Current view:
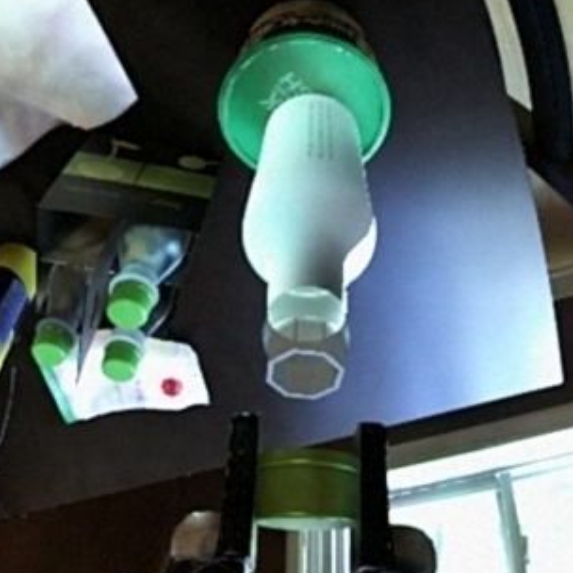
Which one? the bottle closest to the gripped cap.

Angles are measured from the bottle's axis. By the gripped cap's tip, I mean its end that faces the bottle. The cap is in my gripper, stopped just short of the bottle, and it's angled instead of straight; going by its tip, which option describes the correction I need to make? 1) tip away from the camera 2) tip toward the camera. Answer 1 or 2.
1
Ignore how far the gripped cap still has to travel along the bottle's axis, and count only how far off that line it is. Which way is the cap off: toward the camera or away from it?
Away from the camera, 1.4 mm.
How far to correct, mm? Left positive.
1.4 mm
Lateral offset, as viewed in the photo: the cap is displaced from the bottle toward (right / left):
Right
